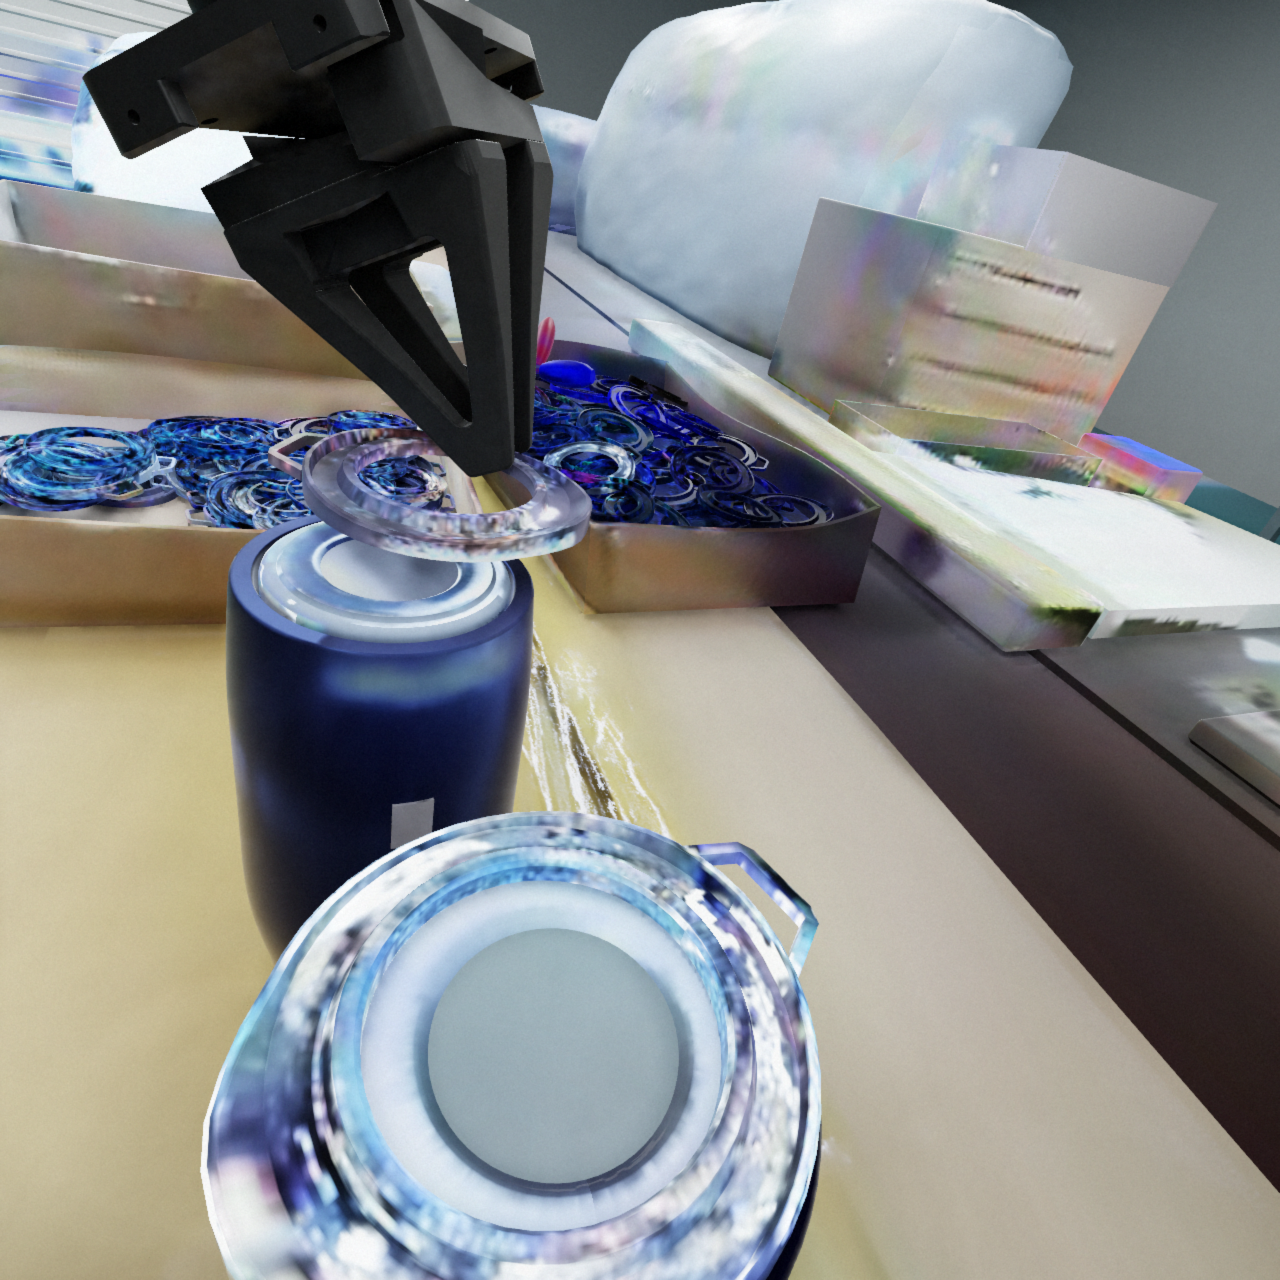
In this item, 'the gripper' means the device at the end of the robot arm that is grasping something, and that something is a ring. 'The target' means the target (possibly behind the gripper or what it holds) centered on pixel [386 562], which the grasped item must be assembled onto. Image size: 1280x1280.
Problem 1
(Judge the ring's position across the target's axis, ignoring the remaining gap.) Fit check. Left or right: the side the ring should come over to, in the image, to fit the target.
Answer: Left
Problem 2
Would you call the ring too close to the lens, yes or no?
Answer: No
